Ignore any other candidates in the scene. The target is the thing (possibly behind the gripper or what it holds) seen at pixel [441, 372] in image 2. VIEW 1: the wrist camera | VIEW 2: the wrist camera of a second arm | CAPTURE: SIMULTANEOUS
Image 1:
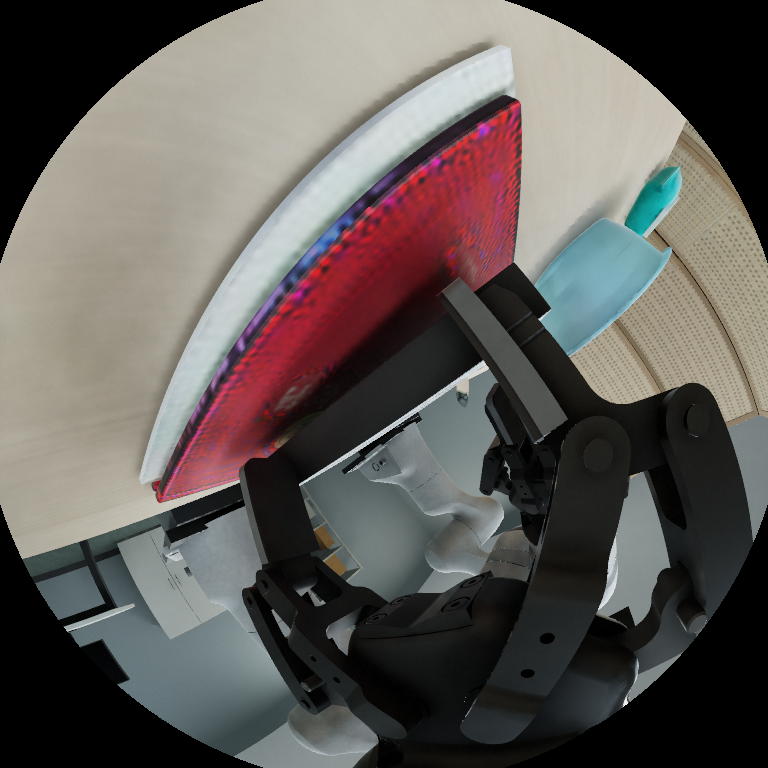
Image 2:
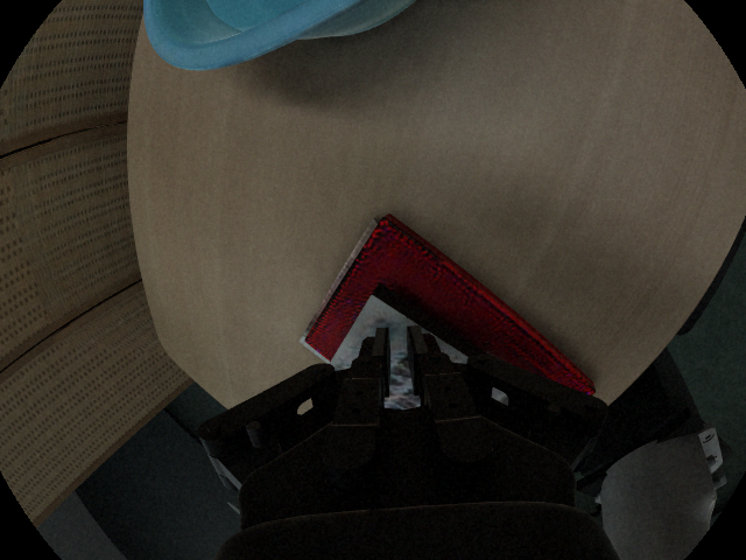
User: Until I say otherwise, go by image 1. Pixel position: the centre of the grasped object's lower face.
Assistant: [388, 388]

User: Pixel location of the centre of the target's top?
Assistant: [358, 375]

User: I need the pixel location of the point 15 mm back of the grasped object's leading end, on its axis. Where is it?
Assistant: [405, 413]

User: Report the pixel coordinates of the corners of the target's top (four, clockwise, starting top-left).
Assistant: [522, 97], [514, 282], [316, 454], [157, 504]

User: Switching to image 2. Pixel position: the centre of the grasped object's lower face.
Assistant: [430, 379]

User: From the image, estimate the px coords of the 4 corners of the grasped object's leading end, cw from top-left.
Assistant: [379, 282], [542, 385], [462, 441], [326, 365]

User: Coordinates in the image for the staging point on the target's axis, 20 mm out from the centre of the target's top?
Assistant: [436, 390]

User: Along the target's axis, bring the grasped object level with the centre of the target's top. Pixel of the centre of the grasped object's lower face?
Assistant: [435, 366]

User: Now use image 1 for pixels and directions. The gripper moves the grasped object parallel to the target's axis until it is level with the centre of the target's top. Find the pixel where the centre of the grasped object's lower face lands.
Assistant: [370, 364]

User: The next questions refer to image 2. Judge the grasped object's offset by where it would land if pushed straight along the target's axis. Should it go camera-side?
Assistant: No.

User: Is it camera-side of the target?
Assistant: Yes.

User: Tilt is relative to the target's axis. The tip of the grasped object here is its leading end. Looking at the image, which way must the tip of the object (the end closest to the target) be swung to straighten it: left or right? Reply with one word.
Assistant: right

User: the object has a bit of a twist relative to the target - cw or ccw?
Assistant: ccw

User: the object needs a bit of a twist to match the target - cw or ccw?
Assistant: cw

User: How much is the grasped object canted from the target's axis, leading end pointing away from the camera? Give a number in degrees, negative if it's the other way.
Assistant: 1

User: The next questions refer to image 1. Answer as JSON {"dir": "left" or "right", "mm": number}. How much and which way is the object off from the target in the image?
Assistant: {"dir": "right", "mm": 8.5}

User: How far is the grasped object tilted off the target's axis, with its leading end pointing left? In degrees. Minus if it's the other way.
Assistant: -3
